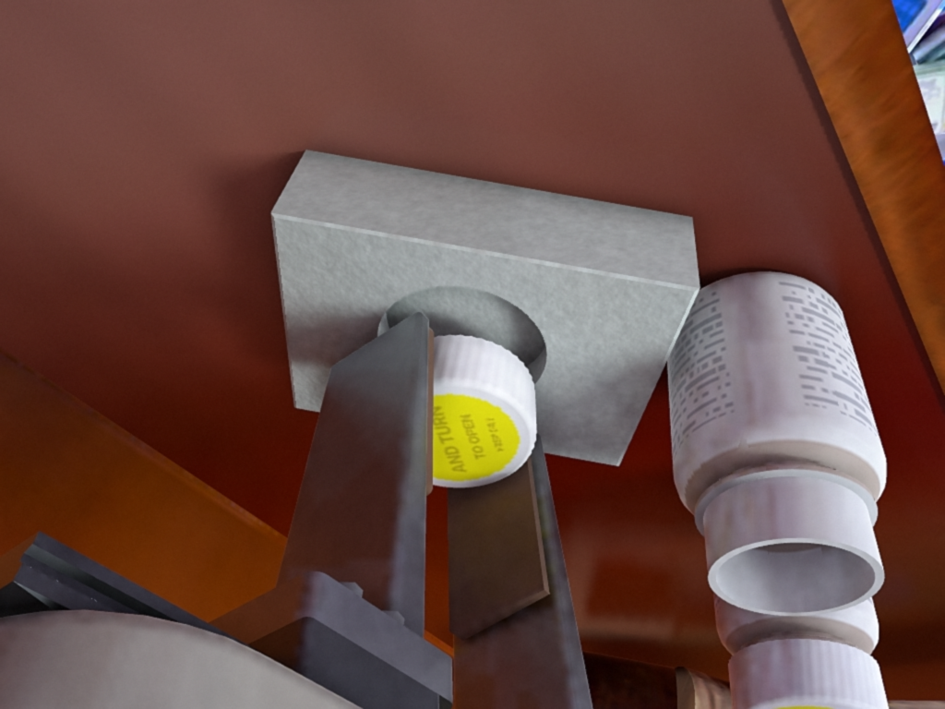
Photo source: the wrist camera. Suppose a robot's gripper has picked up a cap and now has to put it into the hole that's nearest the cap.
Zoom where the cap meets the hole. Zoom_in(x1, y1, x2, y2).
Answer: zoom_in(280, 220, 560, 500)
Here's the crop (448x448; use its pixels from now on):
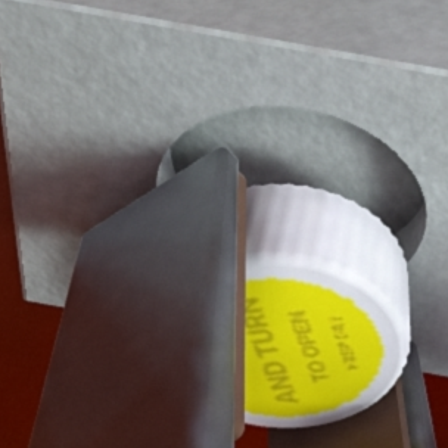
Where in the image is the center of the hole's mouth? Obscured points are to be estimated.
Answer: (290, 209)
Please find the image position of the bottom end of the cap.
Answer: (284, 277)
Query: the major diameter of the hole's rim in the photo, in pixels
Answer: 274 px
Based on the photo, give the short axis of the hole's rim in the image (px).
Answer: 186 px
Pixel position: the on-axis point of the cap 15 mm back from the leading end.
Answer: (278, 351)
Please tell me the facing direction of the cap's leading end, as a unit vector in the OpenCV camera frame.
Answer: [0.04, -0.67, 0.74]
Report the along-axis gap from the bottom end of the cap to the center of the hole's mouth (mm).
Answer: 3.2 mm
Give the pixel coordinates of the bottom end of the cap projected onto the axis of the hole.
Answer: (286, 224)
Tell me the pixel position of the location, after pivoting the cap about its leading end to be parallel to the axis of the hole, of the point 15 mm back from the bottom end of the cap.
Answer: (268, 356)
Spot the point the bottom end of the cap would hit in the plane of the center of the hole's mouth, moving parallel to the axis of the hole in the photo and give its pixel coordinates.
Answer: (287, 261)
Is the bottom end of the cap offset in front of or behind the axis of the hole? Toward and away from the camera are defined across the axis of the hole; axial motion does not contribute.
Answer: behind
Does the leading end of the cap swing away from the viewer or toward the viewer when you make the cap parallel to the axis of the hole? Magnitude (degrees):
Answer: toward, 5°
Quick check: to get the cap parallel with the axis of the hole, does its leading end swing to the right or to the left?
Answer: right
